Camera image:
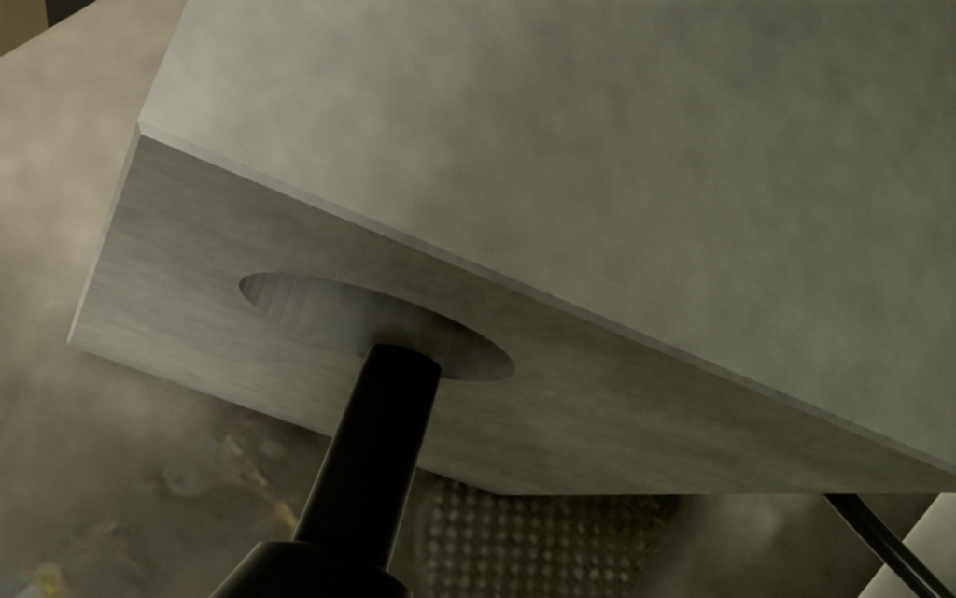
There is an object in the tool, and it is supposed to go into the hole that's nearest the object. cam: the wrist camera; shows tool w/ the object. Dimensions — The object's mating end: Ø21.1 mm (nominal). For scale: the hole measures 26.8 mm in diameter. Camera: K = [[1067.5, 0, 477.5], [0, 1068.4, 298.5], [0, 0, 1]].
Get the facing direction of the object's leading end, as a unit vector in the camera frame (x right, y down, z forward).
[0.28, -0.88, 0.39]
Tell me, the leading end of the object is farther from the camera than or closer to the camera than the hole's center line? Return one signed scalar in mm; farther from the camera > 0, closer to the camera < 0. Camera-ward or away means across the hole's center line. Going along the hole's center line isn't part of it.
0.4
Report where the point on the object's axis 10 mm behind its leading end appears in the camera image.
[371, 460]
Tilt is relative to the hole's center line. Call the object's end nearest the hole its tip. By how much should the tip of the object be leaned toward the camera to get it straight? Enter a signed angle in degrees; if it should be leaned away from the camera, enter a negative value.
6°
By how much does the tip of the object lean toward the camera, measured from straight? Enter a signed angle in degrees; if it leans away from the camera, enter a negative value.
-6°
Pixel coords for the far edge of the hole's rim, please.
[370, 360]
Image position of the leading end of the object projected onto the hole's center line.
[371, 349]
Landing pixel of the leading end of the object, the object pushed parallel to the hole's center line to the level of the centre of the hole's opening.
[411, 343]
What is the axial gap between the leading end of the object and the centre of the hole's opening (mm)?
1.8
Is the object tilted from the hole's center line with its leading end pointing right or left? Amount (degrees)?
1° right
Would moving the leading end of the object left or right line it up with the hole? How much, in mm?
3.3 mm left
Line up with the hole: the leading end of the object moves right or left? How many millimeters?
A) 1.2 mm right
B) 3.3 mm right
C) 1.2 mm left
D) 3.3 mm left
D
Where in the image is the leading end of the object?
[405, 360]
